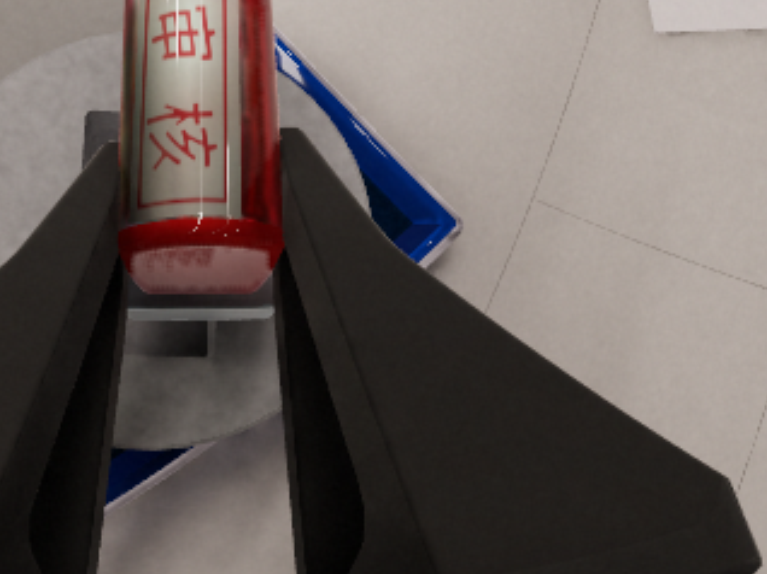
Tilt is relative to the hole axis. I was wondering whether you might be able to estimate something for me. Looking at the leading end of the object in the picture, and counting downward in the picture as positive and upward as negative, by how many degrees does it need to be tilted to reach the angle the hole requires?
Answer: -2°
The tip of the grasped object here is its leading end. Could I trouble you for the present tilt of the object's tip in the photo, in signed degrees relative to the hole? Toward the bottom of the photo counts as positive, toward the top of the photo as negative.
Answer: +2°
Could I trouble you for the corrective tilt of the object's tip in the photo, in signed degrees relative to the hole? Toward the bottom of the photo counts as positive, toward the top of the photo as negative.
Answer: -2°
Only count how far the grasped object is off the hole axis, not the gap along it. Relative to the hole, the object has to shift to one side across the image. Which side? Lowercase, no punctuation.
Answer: left
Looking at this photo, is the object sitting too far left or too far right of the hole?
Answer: It's sitting too far right.
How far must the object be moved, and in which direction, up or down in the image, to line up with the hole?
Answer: 6 mm down
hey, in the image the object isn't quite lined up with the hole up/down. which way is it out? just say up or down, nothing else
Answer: up
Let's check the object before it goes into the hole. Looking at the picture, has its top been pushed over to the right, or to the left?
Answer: Left
